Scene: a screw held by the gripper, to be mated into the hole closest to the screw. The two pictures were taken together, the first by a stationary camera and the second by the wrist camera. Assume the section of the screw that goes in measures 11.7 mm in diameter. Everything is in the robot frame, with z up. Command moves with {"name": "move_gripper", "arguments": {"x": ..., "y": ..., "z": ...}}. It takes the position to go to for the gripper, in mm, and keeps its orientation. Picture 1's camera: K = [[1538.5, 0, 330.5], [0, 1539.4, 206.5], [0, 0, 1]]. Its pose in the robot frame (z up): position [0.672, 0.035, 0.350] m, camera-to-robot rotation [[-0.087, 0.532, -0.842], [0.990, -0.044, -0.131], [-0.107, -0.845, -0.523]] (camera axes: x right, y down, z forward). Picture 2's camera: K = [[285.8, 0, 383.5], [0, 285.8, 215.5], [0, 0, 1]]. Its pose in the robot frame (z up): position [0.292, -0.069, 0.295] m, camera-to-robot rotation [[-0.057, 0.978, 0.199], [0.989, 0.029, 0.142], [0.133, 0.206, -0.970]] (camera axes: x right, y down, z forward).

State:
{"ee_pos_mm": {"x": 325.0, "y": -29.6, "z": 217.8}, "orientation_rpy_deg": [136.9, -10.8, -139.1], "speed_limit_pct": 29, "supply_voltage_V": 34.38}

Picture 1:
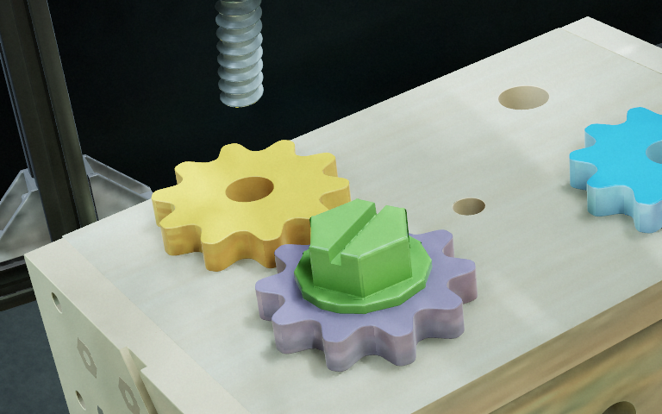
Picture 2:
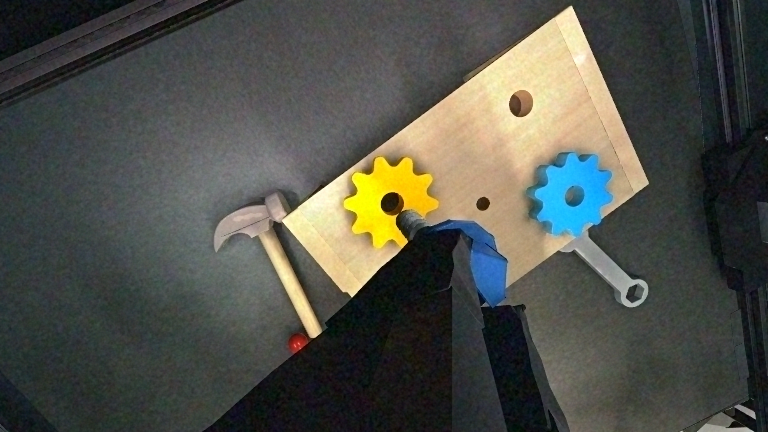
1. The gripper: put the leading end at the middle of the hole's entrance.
{"name": "move_gripper", "arguments": {"x": 322.3, "y": -31.6, "z": 188.5}}
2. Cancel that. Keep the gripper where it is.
{"name": "move_gripper", "arguments": {"x": 325.0, "y": -29.6, "z": 217.8}}
